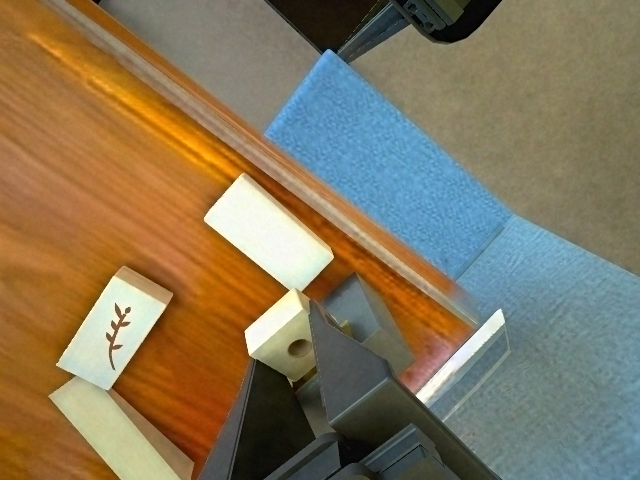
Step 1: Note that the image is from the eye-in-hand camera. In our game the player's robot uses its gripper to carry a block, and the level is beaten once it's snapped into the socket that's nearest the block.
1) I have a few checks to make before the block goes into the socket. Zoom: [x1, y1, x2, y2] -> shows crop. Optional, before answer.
[240, 270, 400, 430]
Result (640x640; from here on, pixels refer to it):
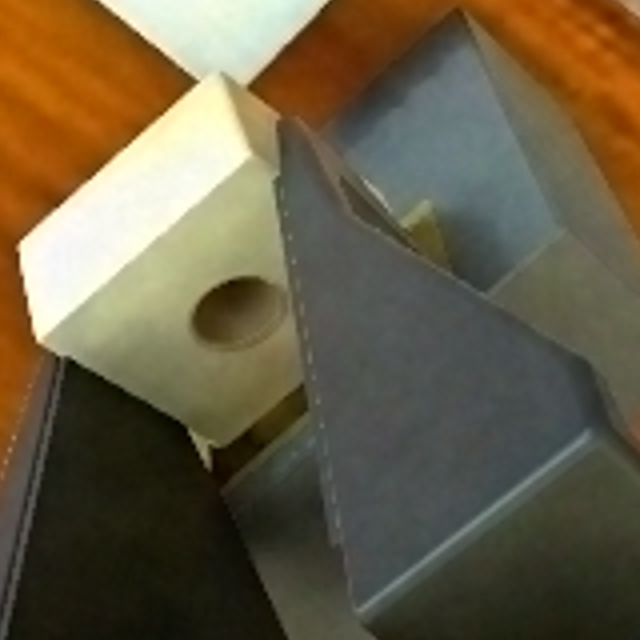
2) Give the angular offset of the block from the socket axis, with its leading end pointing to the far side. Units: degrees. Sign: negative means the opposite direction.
16
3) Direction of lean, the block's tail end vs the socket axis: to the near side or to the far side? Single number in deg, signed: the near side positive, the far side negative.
16
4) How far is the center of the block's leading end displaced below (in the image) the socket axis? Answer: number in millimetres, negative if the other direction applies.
-2.6
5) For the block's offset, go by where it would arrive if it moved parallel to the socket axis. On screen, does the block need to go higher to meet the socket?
No
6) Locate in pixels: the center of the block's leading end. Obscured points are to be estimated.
(305, 320)
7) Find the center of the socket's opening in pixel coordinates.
(312, 356)
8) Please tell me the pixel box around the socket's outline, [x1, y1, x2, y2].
[206, 225, 429, 495]
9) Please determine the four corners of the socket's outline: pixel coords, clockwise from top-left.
(206, 403), (406, 225), (429, 304), (211, 495)
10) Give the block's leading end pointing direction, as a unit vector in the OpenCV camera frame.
[0.62, 0.56, 0.55]
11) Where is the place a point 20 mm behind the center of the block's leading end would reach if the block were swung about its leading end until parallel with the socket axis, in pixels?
(181, 211)
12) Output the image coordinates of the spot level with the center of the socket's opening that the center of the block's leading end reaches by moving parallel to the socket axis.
(326, 338)
